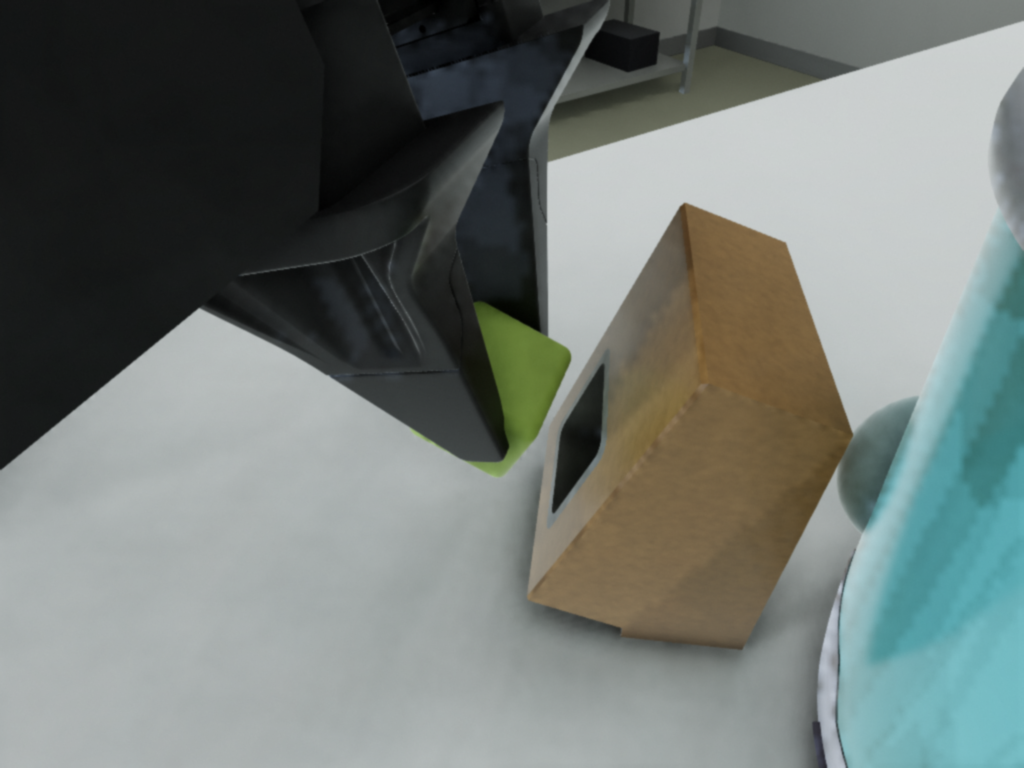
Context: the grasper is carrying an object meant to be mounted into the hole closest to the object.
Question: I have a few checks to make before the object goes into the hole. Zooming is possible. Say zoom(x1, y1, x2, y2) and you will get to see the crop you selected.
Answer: zoom(370, 270, 680, 580)
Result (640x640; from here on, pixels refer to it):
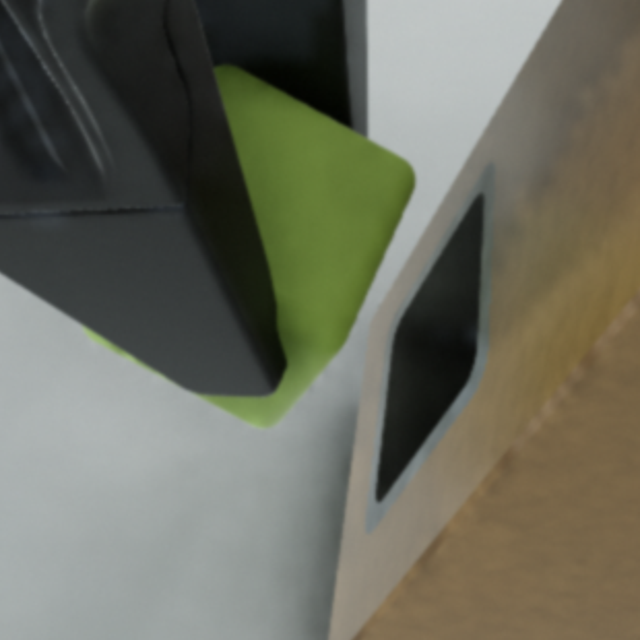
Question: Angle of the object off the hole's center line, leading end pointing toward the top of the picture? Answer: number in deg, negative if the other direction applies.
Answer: -10
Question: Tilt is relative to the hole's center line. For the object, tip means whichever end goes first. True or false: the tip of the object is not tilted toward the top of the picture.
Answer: True
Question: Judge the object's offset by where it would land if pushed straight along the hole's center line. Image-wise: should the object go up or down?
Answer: Down
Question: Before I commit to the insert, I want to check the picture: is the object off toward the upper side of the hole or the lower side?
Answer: It's off toward the upper side in the picture.
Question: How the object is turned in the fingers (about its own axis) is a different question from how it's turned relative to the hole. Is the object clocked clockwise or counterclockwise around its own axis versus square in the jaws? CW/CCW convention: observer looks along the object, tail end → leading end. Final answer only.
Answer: clockwise
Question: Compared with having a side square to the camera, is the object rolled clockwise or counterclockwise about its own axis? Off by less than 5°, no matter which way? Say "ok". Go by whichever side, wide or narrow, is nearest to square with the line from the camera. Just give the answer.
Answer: counterclockwise
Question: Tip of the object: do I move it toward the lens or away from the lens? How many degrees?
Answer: Away from the lens, 4°
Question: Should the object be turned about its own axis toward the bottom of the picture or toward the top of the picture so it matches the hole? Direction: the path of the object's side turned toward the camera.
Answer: up
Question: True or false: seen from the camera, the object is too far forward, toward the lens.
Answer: False
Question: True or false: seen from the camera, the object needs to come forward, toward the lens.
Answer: True
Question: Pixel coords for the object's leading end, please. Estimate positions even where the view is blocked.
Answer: (347, 306)
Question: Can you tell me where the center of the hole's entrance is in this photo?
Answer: (429, 346)
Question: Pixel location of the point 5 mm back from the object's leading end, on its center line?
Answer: (308, 285)
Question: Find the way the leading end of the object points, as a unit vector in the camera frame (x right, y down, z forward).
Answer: [0.88, 0.48, 0.04]
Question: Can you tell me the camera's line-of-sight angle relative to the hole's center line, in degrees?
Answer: 75
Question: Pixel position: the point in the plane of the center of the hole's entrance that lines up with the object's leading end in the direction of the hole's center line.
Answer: (429, 334)
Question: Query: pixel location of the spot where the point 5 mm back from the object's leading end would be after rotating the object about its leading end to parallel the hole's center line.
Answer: (306, 292)
